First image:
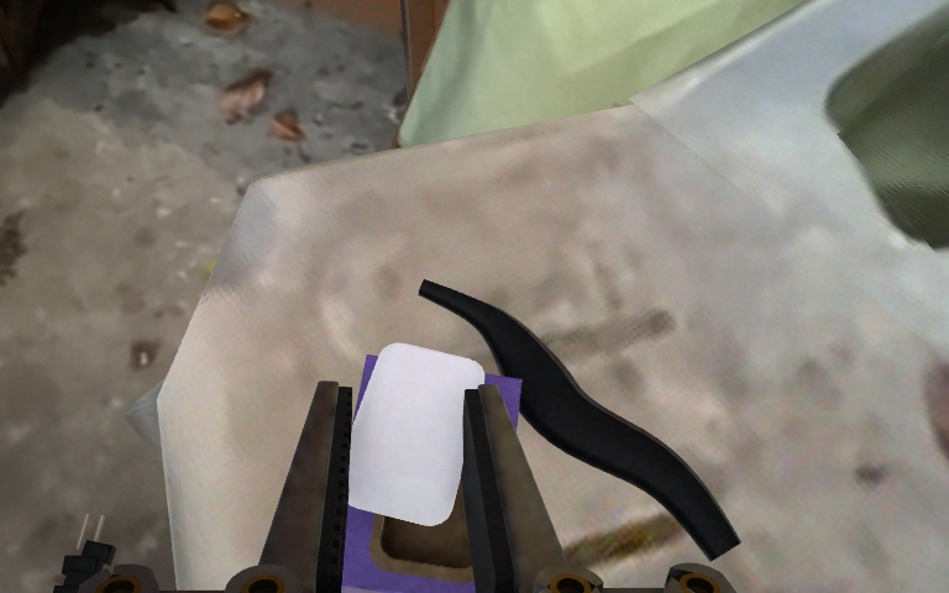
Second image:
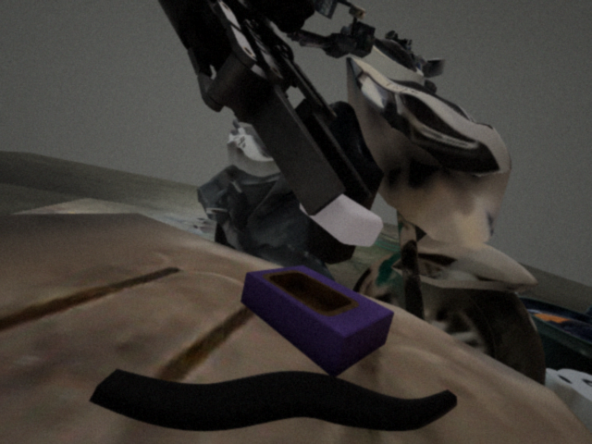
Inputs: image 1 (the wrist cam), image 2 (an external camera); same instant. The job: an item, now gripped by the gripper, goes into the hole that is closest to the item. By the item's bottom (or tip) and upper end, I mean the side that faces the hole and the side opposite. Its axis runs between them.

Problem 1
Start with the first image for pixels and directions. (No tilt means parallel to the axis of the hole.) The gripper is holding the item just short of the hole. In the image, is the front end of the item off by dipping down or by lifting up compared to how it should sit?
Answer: down

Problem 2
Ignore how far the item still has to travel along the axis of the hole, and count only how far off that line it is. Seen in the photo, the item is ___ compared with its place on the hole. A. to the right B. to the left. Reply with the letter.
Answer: B

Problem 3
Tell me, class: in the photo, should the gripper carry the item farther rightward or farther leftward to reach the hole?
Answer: It should carry it farther rightward.

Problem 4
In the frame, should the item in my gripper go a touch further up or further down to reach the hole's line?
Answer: down

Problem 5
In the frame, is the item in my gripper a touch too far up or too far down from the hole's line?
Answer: up

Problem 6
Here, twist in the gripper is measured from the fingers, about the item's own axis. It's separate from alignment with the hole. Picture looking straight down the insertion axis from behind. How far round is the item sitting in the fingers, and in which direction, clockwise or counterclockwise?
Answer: 15° clockwise

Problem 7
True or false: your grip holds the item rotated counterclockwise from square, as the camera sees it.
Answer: False

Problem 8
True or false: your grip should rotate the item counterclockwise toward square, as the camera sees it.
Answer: True

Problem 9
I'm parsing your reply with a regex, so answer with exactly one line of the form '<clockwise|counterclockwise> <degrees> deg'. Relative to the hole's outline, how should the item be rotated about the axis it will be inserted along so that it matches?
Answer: counterclockwise 6 deg

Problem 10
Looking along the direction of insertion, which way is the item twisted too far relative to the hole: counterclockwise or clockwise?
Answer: clockwise

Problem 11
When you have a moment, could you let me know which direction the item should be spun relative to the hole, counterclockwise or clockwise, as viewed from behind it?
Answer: Counterclockwise
